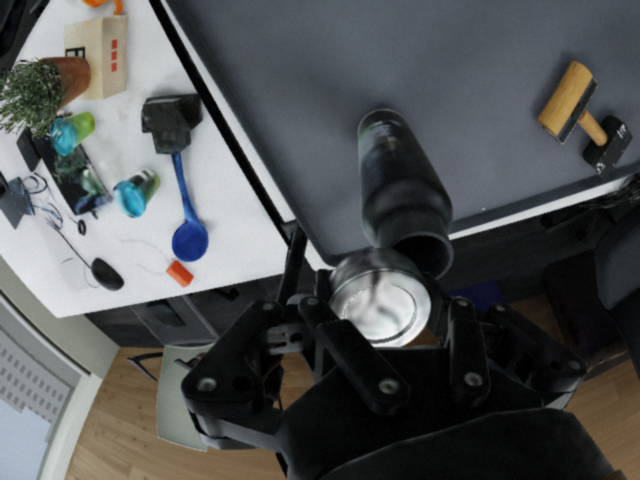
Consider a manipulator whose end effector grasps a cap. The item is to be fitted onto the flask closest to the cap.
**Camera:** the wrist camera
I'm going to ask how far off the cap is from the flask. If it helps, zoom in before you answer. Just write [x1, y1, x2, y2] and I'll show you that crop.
[250, 150, 490, 390]
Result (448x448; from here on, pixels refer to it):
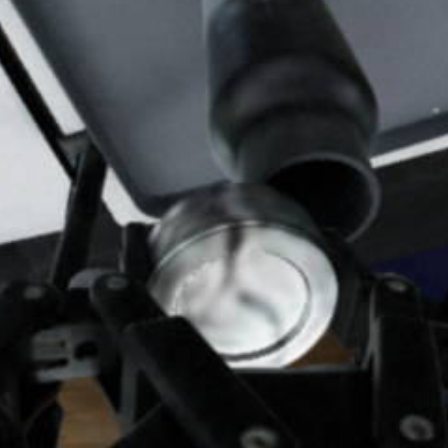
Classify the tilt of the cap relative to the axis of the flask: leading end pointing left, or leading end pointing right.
left
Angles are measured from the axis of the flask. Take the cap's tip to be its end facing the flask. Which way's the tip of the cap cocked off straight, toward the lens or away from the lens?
Away
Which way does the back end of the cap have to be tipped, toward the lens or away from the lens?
Away from the lens
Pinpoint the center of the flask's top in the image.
(313, 208)
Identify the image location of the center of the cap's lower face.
(232, 264)
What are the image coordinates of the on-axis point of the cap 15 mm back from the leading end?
(240, 292)
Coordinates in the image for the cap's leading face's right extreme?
(320, 244)
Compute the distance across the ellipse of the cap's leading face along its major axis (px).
180
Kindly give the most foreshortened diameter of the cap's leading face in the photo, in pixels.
149
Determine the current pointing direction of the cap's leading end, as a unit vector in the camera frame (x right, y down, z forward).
[0.03, -0.39, 0.92]
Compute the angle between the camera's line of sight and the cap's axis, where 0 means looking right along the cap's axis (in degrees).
34
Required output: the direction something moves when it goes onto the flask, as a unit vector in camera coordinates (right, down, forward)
[0.10, -0.63, 0.77]
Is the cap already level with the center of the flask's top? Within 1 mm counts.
no
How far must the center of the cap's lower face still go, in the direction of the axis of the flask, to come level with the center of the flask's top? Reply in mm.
22.6 mm
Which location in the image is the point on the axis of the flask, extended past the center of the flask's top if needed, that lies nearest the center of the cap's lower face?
(323, 258)
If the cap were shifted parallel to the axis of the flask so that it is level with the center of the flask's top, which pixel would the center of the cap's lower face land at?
(230, 213)
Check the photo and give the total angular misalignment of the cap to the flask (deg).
17
